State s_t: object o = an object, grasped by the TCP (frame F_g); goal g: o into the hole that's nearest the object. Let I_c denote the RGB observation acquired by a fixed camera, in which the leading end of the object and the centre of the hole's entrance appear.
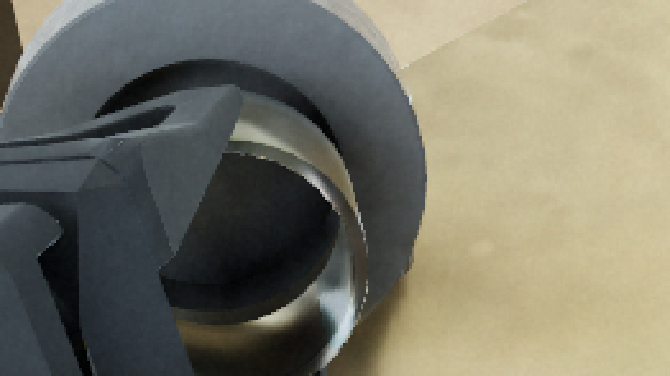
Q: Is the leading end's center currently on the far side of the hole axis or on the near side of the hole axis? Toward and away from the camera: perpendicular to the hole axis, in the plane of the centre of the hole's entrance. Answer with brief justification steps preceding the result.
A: Leading end at (220, 216), hole at (209, 189)
Gap along the axis ≈ 11.7 mm
Pushed straight in, it lands at (220, 194)
Its miss has a component of 5.1 px to the far side
Scale that way ≈ 4.36 px/mm
Offset = 5.1 / 4.36 = 1.2 mm
Final answer: far side
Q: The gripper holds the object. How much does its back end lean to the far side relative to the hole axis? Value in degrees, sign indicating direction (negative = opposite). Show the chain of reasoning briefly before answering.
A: If it were straight, the object would be seen about 24° from end-on
It's seen about 23° from end-on
Its back end leans 24 - 23 = 1° to the near side, so its leading end points to the far side
Final answer: -1
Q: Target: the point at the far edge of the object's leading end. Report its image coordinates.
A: (219, 338)
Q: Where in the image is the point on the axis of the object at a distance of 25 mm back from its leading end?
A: (223, 266)
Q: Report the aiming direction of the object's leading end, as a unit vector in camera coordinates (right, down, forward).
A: [-0.07, -0.37, 0.93]
